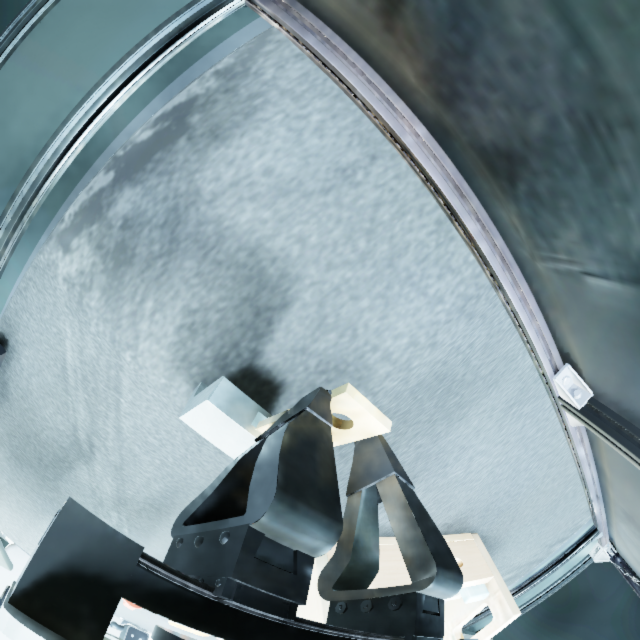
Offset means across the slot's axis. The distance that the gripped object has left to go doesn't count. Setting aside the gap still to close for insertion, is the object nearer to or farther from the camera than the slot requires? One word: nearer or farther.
nearer
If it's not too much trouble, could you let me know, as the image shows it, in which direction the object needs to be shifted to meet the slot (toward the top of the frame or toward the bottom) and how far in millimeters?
Toward the top of the frame, 2.5 mm
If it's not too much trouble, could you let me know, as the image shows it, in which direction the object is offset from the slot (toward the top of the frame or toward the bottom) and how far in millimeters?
Toward the bottom of the frame, 2.5 mm
